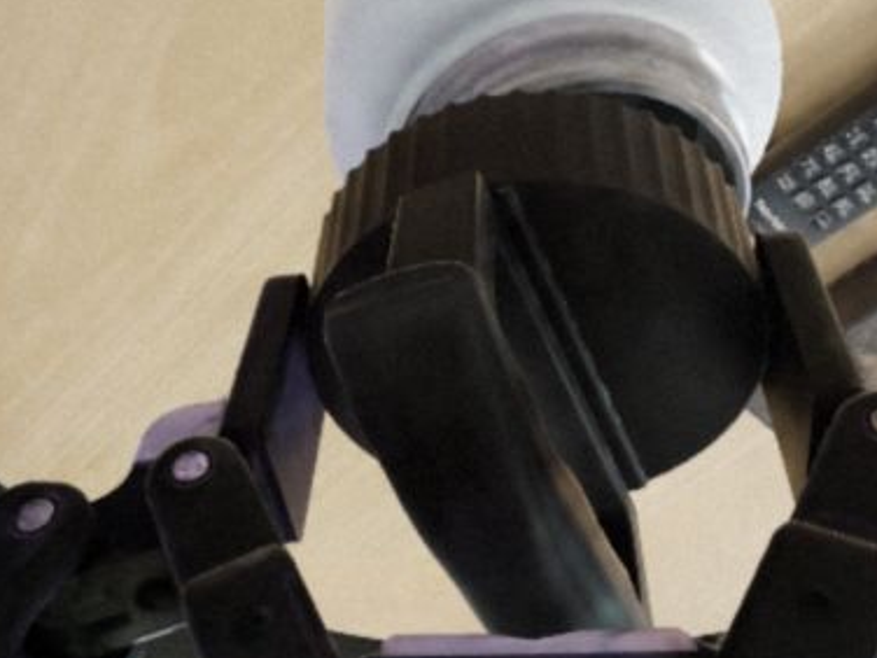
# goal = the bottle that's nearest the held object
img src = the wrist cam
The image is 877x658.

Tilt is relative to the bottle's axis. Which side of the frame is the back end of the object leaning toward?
Left

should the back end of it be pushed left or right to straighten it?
right

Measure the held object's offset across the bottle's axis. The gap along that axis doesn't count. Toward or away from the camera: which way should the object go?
Away from the camera

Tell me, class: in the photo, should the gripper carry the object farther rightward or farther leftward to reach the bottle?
It should carry it farther rightward.

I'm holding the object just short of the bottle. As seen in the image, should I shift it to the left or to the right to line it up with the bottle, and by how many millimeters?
To the right, 10.5 mm
